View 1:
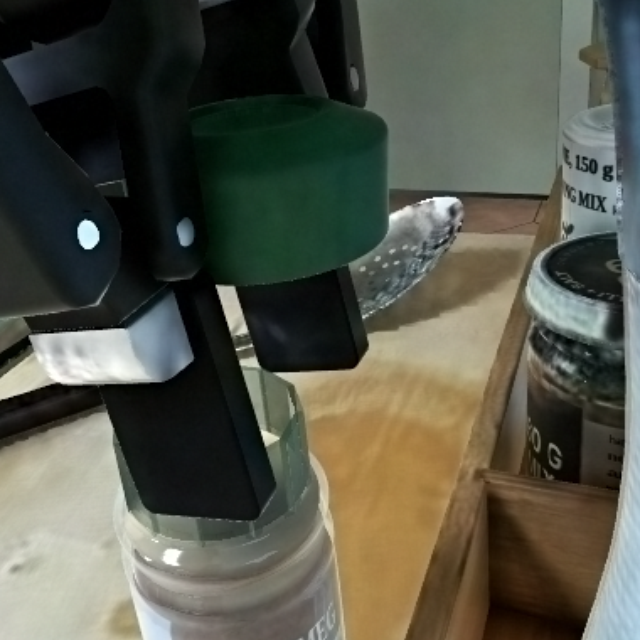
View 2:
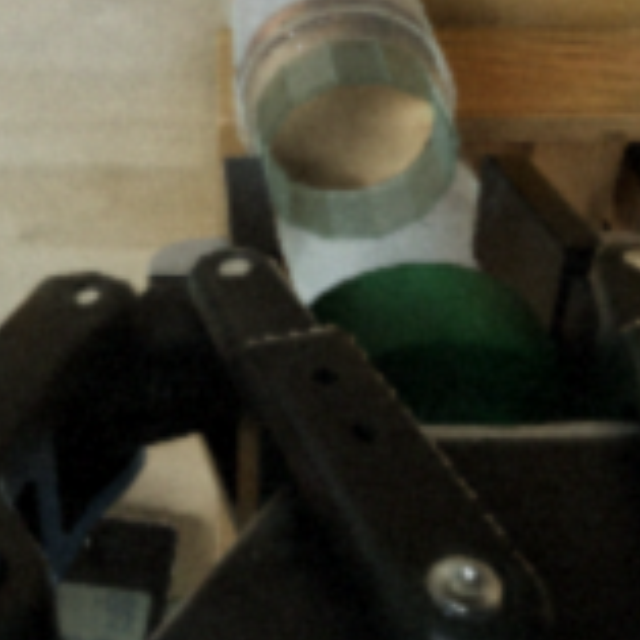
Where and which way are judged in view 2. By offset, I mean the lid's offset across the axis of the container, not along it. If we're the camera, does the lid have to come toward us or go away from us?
toward us

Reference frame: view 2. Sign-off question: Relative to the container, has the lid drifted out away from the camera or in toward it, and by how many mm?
Out away from the camera, 14.0 mm

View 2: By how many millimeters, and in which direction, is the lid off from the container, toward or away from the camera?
14.0 mm away from the camera
